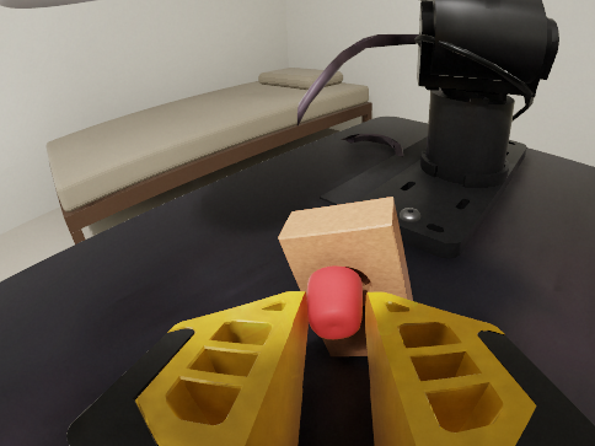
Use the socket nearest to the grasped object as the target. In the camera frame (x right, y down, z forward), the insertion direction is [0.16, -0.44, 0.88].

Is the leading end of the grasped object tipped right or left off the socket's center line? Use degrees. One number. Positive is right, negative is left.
-9

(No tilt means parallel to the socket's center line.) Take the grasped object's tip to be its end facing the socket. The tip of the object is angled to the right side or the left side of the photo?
It is angled to the left side.

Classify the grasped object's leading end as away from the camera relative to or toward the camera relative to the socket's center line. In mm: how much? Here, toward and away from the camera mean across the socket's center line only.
toward, 4 mm

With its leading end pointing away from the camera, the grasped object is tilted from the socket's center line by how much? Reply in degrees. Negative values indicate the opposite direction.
-2

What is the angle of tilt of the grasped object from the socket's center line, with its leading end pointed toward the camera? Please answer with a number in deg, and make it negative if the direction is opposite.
2
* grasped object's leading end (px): (335, 283)
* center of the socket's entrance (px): (343, 289)
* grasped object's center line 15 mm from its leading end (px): (334, 323)
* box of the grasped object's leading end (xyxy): [308, 264, 362, 300]
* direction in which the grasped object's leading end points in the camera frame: [0.00, -0.50, 0.87]
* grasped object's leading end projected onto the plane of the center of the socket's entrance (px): (336, 279)
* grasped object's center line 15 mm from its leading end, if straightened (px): (325, 321)
